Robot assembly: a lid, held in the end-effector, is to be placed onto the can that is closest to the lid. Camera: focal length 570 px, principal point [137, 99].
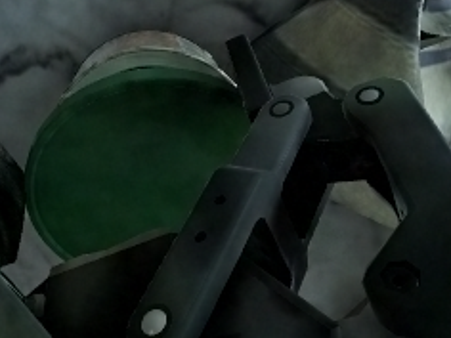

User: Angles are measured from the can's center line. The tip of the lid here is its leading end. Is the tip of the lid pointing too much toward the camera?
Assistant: Yes

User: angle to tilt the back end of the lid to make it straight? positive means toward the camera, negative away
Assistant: +17°
